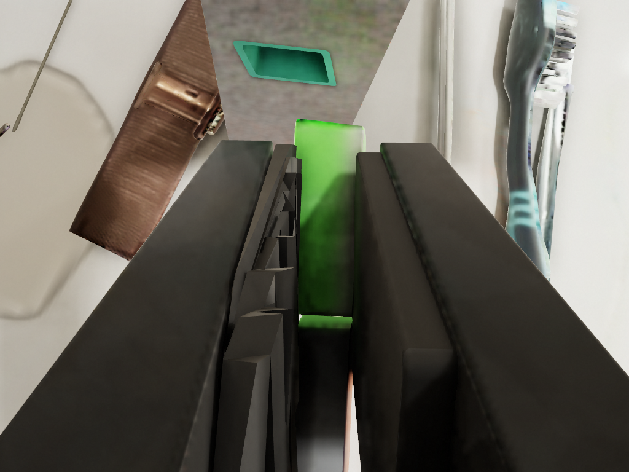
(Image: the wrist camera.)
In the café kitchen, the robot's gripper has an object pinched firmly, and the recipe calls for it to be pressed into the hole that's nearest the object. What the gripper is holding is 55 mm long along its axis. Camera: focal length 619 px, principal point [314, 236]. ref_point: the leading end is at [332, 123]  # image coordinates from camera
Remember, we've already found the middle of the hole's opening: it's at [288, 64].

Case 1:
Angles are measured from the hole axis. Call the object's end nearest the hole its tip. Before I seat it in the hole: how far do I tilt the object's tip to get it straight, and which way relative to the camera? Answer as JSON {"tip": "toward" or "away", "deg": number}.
{"tip": "away", "deg": 3.7}
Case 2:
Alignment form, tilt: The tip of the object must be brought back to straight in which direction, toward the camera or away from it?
The tip must be brought back 3.7° away from the camera.
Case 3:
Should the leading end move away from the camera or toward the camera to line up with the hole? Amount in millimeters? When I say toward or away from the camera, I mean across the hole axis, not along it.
toward, 0.4 mm
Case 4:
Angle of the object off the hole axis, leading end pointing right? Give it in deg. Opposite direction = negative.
-1.7
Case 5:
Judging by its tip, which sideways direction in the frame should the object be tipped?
Right
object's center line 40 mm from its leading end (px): [318, 427]
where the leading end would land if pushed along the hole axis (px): [336, 70]
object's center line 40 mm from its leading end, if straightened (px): [310, 431]
